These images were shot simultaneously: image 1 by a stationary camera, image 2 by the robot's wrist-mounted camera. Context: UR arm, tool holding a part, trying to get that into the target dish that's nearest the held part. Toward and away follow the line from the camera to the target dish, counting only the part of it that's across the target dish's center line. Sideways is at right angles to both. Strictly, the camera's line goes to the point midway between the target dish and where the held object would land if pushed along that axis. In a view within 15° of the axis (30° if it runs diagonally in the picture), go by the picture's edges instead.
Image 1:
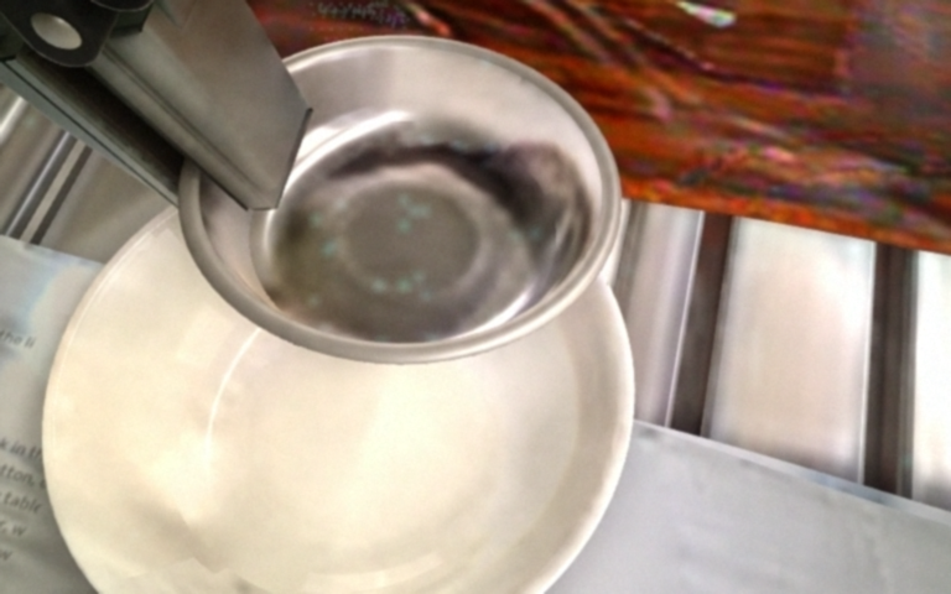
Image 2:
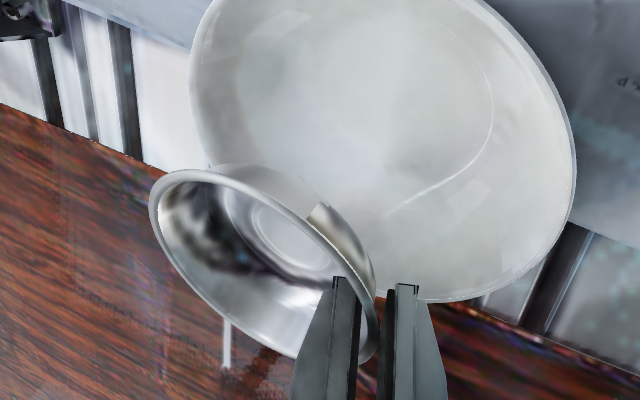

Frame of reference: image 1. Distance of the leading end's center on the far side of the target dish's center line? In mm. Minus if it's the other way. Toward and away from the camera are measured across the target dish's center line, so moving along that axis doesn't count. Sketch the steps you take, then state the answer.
Image 1: leading end at (404, 239), target dish at (338, 371)
Image 2: leading end at (291, 234), target dish at (359, 151)
Let g be the gap along the axis, d the offset away from image 1's camera, and s the offset to the right in image 1
s ≈ 16.9 mm
In image 1 it looks 15.3 mm out along the axis: 0.42 g + 0.9 d - 0.12 s = 15.3
In image 2 it looks 26.5 mm out along the axis: 0.67 g + 0.41 d + 0.62 s = 26.5
Solving: g = 17.0 mm, d = 11.3 mm
Answer: 11.3
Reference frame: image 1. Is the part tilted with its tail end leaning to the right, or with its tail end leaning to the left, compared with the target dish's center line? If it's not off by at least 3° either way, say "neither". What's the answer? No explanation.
Right
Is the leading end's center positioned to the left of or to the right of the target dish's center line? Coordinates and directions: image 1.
Right
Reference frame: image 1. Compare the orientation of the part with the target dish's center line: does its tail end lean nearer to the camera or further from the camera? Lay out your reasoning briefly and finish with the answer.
Leading end at (404, 239)
10 mm back along its center line: (404, 198)
If it were straight, that would be at (398, 204)
The difference has a component of 5.4 px further from the camera
At about 5.45 px/mm, that's 5.4 / 5.45 = 1.0 mm
Its tail end leans asin(1.0 / 10) = 6° that way, so its leading end points nearer to the camera
Answer: Further
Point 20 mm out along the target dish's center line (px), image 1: (315, 320)
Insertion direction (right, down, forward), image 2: [0.47, -0.56, 0.68]
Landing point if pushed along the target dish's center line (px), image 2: (323, 196)
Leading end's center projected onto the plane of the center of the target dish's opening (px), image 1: (413, 287)
